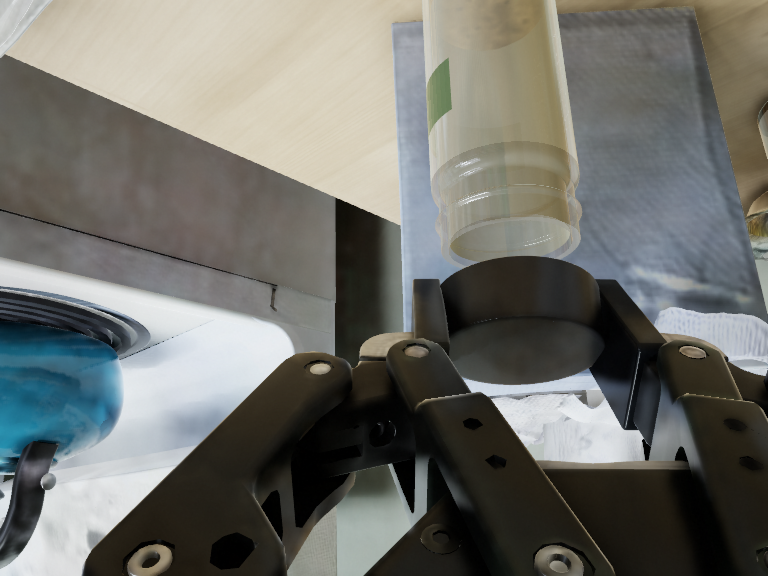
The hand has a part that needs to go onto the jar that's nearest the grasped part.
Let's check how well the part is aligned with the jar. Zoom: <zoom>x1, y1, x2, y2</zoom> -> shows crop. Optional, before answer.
<zoom>380, 180, 640, 440</zoom>
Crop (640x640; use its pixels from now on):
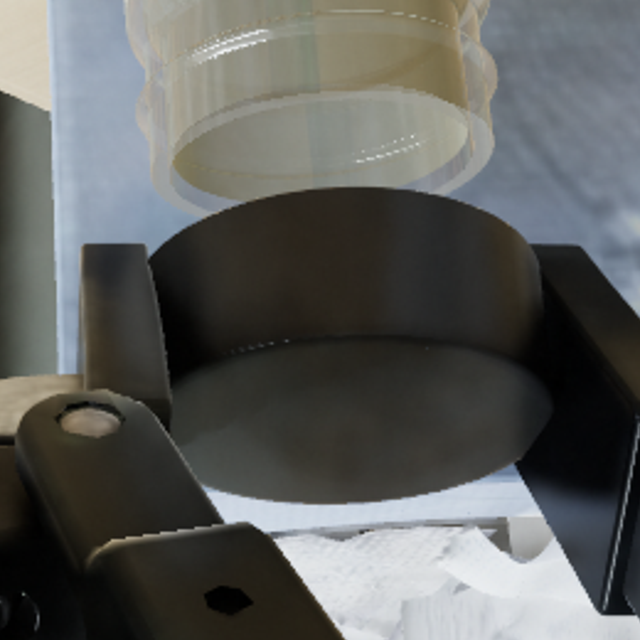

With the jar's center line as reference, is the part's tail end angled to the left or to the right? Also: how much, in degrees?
left, 1 degree

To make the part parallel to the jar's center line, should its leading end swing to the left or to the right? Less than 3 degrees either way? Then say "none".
none

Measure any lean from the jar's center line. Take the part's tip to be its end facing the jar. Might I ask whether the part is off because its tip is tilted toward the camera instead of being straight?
No

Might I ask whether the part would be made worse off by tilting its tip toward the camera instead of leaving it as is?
No
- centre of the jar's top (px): [319, 166]
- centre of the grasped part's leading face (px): [332, 292]
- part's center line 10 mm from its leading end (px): [338, 378]
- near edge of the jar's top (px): [311, 93]
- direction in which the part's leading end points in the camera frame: [0.04, -0.86, 0.51]
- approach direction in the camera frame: [-0.02, -0.94, 0.34]
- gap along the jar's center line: 14.5 mm
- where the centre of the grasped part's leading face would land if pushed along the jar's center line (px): [319, 166]
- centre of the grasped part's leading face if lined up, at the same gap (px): [331, 293]
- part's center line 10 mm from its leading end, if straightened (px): [341, 385]
